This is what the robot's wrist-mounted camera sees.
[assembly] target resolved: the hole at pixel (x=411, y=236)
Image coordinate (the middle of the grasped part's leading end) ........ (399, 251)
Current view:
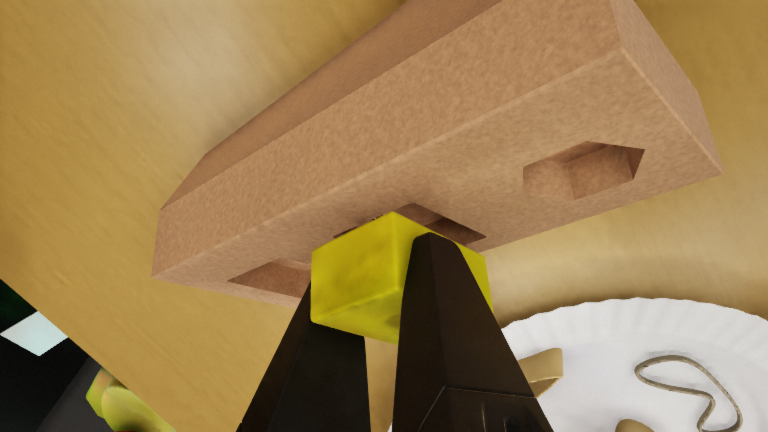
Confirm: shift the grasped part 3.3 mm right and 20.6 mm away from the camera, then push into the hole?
No. Tilt the grasped part's back end 3 degrees right and 4 degrees away from the camera, pivoting on its leading end. Twist it 3 degrees clockwise, as seen from its back end. Then make that move, and push it straight in.

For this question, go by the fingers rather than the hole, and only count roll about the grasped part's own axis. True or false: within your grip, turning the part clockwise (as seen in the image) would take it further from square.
False

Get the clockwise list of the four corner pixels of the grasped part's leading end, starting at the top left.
(308, 248), (392, 207), (487, 254), (403, 284)

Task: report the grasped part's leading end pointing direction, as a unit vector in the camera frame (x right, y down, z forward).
[0.01, -0.88, 0.48]

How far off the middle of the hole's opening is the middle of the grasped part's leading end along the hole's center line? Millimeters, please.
11.8 mm

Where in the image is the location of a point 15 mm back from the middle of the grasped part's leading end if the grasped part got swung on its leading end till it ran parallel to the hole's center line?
(403, 314)

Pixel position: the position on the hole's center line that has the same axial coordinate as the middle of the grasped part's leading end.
(414, 277)
